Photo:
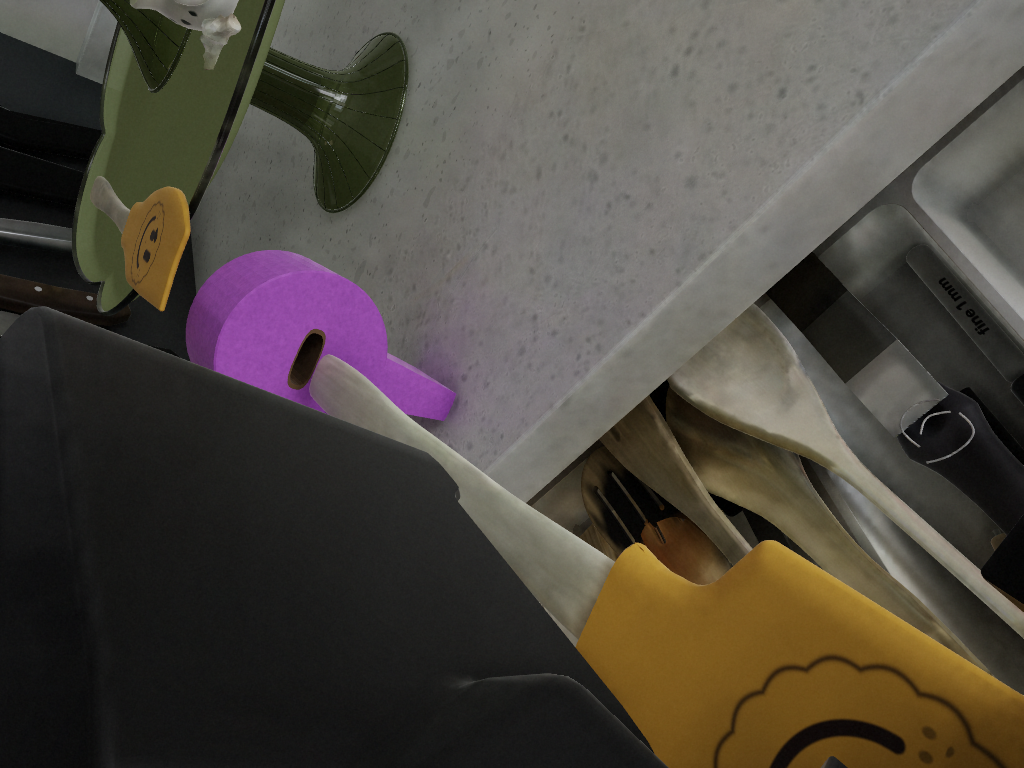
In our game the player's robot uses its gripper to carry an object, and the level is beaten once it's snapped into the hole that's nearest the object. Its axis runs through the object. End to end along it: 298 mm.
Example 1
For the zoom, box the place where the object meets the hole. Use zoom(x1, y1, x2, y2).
zoom(260, 280, 400, 420)
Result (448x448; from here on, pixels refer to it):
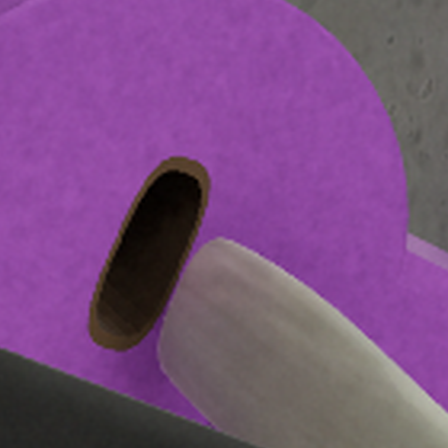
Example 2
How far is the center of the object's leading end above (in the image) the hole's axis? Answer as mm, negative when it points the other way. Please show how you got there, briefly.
Leading end at (188, 296), hole at (149, 254)
Gap along the axis ≈ 9.1 mm
Pushed straight in, it lands at (161, 274)
Its miss has a component of 22.7 px down in the image
Scale that way ≈ 7.37 px/mm
Offset = 22.7 / 7.37 = 3.1 mm
=> -3.1
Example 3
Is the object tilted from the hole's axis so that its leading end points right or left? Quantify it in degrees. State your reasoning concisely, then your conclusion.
Leading end at (188, 296)
30 mm back along its center line: (275, 370)
If it were straight, that would be at (287, 376)
The difference has a component of 11.5 px left
At about 8.31 px/mm, that's 11.5 / 8.31 = 1.4 mm
Its tail end leans asin(1.4 / 30) = 3° that way, so its leading end points right
=> right, 3 deg
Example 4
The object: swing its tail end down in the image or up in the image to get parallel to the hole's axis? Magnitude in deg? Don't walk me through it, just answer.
down, 2 deg
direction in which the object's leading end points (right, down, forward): [-0.53, -0.29, 0.80]
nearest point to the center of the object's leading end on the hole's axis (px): (176, 275)
